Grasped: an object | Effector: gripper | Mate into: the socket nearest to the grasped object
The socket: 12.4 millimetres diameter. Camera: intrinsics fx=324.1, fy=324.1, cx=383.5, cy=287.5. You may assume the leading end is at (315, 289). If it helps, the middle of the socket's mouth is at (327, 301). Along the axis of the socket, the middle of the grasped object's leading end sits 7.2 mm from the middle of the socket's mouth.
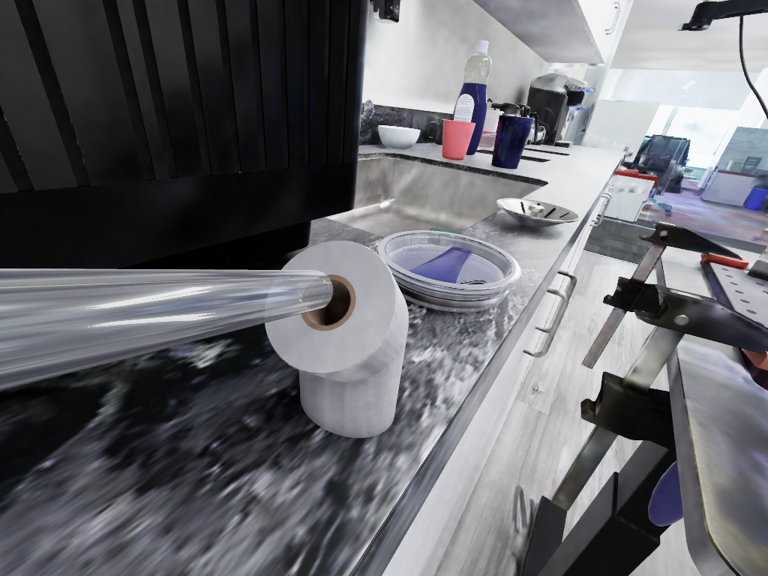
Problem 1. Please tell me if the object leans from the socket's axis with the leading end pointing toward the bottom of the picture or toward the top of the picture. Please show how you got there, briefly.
Leading end at (315, 289)
30 mm back along its center line: (222, 301)
If it were straight, that would be at (234, 221)
The difference has a component of 73.0 px toward the bottom of the picture
At about 6.12 px/mm, that's 73.0 / 6.12 = 11.9 mm
Its back end leans asin(11.9 / 30) = 23° that way, so its leading end points toward the top of the picture
So: Up
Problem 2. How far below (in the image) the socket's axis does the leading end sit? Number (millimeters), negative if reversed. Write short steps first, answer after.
Leading end at (315, 289), socket at (327, 301)
Gap along the axis ≈ 7.2 mm
Pushed straight in, it lands at (326, 299)
Its miss has a component of 2.4 px toward the top of the picture
Scale that way ≈ 3.7 px/mm
Offset = 2.4 / 3.7 = 0.6 mm
So: -0.6
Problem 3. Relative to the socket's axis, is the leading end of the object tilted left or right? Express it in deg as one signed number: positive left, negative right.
-3
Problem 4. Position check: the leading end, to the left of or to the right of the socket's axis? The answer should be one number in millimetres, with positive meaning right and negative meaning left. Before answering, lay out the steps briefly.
Leading end at (315, 289), socket at (327, 301)
Gap along the axis ≈ 7.2 mm
Pushed straight in, it lands at (326, 299)
Its miss has a component of 1.0 px left
Scale that way ≈ 3.68 px/mm
Offset = 1.0 / 3.68 = 0.3 mm
So: -0.3
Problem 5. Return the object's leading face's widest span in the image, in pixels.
39
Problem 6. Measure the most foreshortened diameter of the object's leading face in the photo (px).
36
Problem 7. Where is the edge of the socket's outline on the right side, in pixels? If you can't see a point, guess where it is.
(350, 300)
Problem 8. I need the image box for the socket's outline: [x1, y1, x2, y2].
[305, 279, 350, 325]
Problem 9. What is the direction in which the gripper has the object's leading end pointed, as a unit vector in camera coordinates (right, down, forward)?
[0.25, -0.05, 0.97]
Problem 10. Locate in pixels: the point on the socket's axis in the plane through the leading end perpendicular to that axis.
(316, 292)
